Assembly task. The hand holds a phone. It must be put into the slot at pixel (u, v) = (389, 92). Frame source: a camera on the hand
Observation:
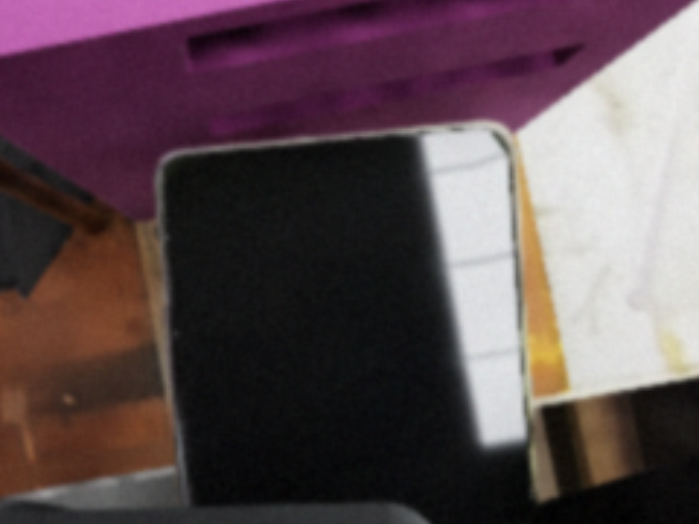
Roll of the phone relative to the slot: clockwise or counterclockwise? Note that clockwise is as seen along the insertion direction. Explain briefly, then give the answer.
Across its leading end, its midline runs from [165, 153] to [495, 119]
Matched to the slot, that would run from [161, 150] to [489, 123]
So it's rolled about 7° counterclockwise
So: counterclockwise
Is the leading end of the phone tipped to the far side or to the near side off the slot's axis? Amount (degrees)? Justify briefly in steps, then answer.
If it were straight, the phone would be seen about 76° from end-on
It's seen about 81° from end-on
Its back end leans 81 - 76 = 5° to the far side, so its leading end points to the near side
So: near side, 5°
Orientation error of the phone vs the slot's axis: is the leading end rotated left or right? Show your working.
Leading end at [324, 136]
50 mm back along its center line: [342, 368]
If it were straight, that would be at [371, 368]
The difference has a component of 30.2 px left
At about 4.72 px/mm, that's 30.2 / 4.72 = 6.4 mm
Its back end leans asin(6.4 / 50) = 7° that way, so its leading end points right
So: right
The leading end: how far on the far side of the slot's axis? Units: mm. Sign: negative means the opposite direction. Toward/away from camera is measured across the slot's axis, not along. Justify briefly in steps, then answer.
Leading end at [324, 136], slot at [389, 92]
Gap along the axis ≈ 5.5 mm
Pushed straight in, it lands at [319, 112]
Its miss has a component of 2.5 px to the far side
Scale that way ≈ 1.32 px/mm
Offset = 2.5 / 1.32 = 1.9 mm
So: 1.9
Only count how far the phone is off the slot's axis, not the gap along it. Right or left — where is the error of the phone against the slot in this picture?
Left
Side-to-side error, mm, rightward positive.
-15.0 mm
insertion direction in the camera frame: [-0.19, -0.98, 0.07]
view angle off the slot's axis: 74°
